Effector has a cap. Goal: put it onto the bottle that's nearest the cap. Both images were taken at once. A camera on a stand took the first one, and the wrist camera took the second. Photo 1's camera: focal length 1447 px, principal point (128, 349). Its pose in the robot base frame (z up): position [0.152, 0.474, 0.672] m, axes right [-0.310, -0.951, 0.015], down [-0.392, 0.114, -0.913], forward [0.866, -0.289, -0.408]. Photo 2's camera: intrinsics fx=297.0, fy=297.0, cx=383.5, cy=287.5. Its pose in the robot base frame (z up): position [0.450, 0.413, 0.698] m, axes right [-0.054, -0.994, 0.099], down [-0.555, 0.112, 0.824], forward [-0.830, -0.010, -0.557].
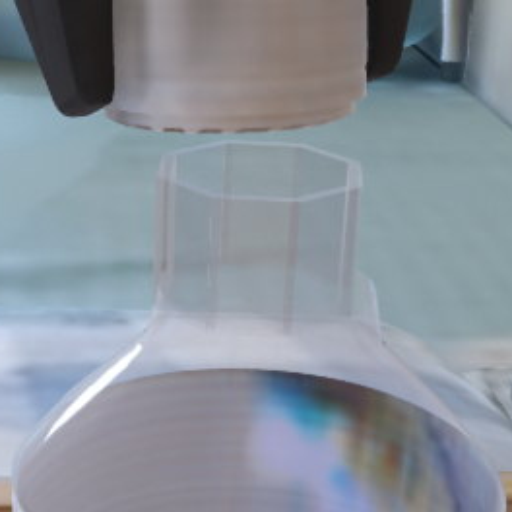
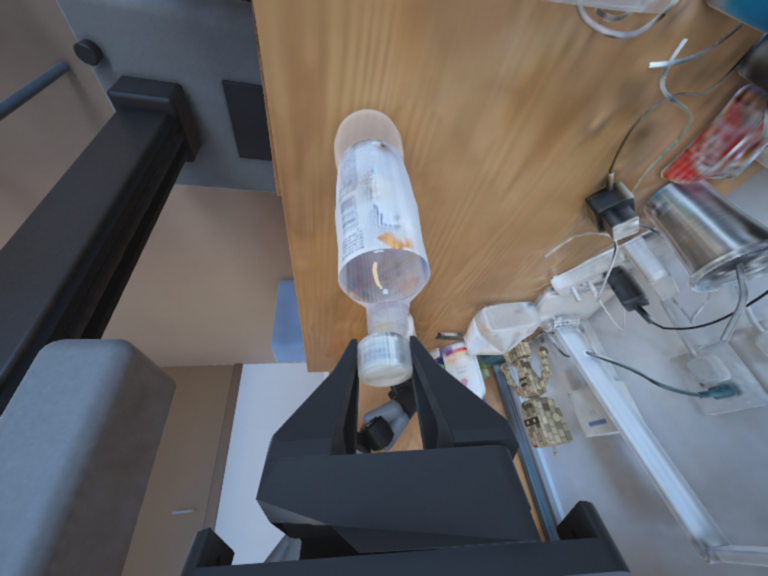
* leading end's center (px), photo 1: (229, 115)
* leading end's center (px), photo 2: (382, 344)
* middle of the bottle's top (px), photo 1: (260, 169)
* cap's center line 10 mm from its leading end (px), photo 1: (228, 21)
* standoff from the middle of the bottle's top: 6.6 mm
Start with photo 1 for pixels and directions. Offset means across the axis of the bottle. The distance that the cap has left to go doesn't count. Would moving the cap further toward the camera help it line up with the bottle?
No
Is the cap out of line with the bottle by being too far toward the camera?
Yes
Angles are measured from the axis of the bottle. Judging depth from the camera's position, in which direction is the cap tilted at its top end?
Away from the camera's position
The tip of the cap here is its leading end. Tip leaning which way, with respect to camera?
Toward the camera.
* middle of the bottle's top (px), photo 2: (389, 332)
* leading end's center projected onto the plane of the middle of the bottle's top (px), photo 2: (381, 333)
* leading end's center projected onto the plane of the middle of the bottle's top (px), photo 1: (226, 173)
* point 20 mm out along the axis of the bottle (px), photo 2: (393, 366)
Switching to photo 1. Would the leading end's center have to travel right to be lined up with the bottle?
yes
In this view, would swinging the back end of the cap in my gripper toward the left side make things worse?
Yes
